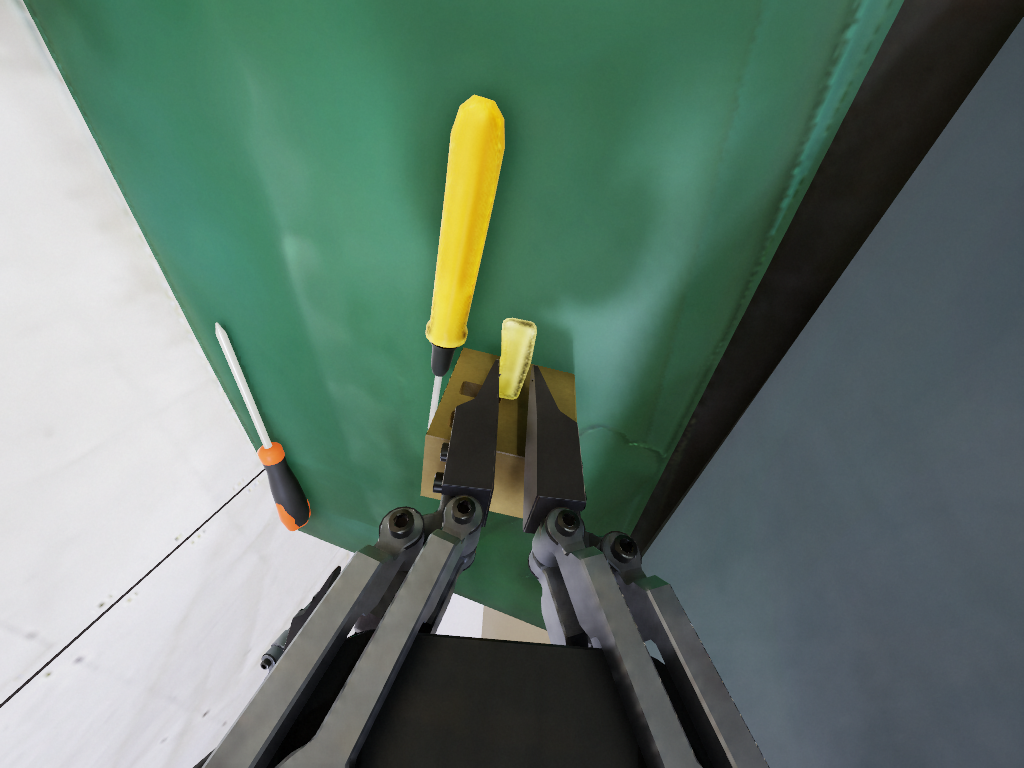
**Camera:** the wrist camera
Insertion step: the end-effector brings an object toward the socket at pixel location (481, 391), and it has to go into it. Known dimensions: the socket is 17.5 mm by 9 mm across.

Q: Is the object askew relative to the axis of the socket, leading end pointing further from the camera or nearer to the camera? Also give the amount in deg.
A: 0 deg
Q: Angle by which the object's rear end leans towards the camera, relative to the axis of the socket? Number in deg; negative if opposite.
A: 0
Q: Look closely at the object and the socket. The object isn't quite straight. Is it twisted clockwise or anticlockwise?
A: anticlockwise
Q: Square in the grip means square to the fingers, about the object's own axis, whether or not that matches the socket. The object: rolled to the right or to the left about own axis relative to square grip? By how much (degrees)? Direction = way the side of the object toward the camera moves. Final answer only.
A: right, 3 deg
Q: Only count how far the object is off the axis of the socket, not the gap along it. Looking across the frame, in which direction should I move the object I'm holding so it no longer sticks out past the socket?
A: To the left.
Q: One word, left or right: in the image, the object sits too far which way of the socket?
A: right
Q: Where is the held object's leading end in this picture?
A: (504, 396)
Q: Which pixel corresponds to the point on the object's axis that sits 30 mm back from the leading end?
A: (520, 334)
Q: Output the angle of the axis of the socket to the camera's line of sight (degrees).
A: 50 deg
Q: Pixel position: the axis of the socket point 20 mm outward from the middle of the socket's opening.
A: (489, 352)
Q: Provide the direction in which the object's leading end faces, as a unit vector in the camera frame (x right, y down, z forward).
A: [-0.21, 0.76, 0.61]
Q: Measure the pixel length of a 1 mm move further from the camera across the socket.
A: 1.6
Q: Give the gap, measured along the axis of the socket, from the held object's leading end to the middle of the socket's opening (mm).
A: 0.9 mm
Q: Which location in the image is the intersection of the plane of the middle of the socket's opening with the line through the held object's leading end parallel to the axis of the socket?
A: (503, 397)
